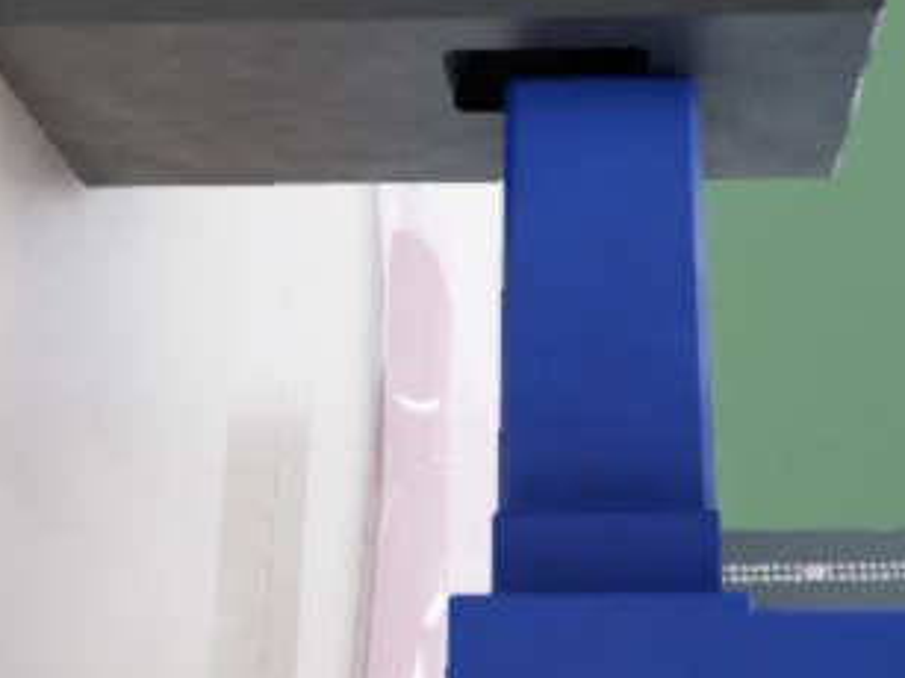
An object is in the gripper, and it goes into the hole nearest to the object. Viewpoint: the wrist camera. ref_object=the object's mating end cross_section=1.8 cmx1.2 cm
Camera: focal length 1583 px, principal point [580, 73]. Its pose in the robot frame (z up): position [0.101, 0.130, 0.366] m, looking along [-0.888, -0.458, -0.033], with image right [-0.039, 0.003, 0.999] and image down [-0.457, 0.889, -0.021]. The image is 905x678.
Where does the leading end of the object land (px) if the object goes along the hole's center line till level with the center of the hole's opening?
[602, 88]
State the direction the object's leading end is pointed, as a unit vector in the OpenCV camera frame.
[0.00, -0.89, 0.46]
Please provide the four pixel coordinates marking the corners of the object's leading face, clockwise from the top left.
[505, 72], [698, 69], [694, 124], [513, 127]
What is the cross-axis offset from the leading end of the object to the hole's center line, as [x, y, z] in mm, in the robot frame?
[1.9, 0.0, -5.1]
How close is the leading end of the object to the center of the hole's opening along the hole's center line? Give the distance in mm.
1.2 mm
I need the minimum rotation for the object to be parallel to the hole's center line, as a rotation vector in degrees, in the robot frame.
[0, 0, 0]
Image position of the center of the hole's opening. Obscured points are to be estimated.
[548, 80]
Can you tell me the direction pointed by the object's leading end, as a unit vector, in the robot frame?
[0.00, -1.00, 0.00]
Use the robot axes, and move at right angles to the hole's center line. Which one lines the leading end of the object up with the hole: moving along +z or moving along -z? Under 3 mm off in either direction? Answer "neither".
-z
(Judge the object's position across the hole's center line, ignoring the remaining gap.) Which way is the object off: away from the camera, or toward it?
away
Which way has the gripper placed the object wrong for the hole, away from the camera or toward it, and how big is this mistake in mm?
Away from the camera, 1.6 mm.
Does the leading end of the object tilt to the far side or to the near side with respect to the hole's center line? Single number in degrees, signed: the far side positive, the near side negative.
0
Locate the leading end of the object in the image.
[602, 99]
